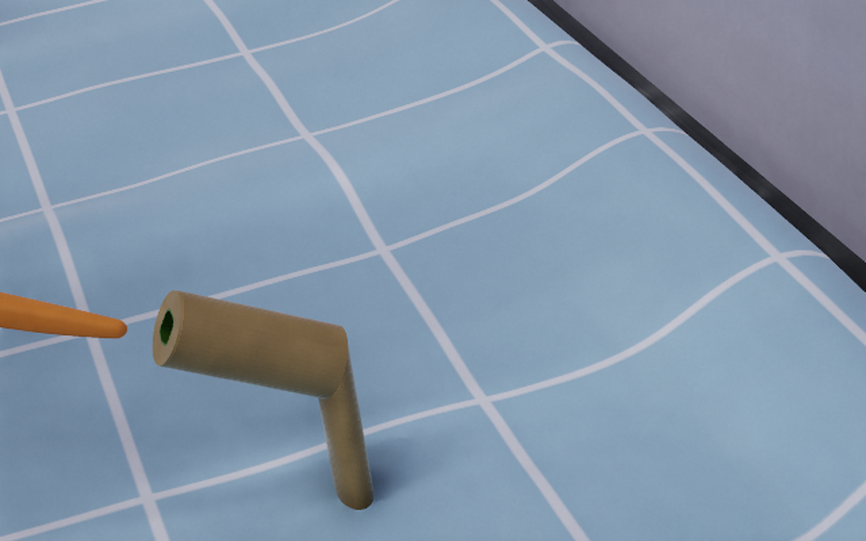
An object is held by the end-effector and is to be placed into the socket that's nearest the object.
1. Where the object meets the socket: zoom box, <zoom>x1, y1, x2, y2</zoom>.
<zoom>20, 220, 240, 440</zoom>
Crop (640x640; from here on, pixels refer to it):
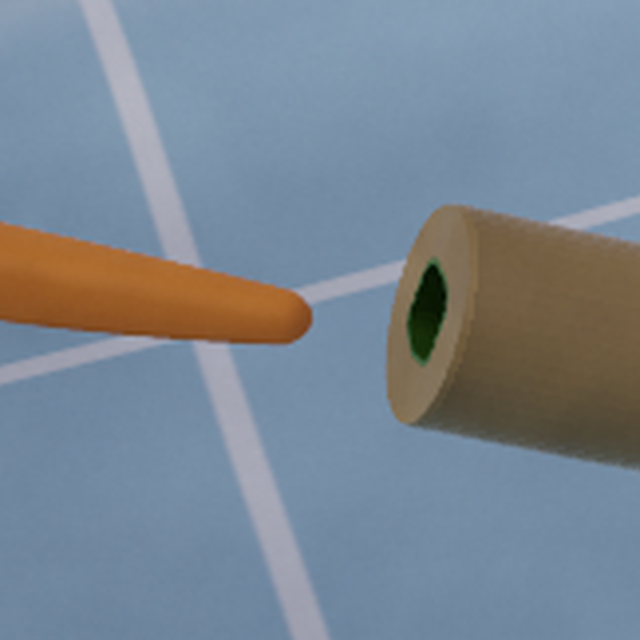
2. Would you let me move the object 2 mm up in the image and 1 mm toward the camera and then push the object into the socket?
No. Swing the object's back end 12 degrees toward the camera, pivoting on its leading end. Then make that move, and push it straight in.
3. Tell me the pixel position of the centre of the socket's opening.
[426, 313]
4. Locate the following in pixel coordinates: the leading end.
[312, 323]
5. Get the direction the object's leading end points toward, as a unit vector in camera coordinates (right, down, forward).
[0.95, 0.18, 0.25]
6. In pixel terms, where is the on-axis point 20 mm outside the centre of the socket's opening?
[156, 257]
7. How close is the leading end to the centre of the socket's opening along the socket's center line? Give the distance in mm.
8 mm
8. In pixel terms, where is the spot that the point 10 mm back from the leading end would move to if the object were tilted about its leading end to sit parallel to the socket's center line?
[176, 295]
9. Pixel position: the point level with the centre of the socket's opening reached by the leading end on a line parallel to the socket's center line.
[415, 344]
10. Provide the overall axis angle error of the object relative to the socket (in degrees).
12 degrees
